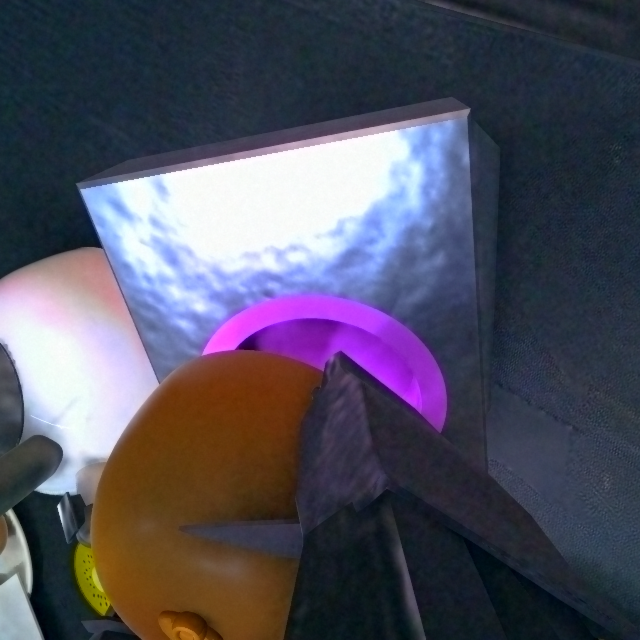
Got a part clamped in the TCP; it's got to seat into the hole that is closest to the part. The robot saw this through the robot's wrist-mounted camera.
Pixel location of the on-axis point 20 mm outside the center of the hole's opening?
(310, 463)
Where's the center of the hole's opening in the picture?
(319, 404)
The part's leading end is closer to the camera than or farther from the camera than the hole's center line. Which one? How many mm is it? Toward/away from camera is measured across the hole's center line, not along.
closer, 11.6 mm
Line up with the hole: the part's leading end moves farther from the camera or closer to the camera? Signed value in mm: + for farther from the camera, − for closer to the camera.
11.6
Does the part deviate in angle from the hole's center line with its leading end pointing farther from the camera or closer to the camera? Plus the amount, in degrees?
farther, 1°
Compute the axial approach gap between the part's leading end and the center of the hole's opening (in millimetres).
31.5 mm
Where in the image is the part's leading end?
(270, 456)
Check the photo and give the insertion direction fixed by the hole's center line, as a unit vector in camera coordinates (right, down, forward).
[0.10, -0.48, 0.87]
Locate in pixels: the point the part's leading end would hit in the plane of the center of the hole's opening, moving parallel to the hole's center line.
(295, 360)
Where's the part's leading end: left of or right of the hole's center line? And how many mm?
left, 7.7 mm
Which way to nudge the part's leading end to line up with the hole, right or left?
right
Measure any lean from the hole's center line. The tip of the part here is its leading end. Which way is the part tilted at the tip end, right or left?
Right
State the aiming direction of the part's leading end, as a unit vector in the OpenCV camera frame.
[0.22, -0.43, 0.88]
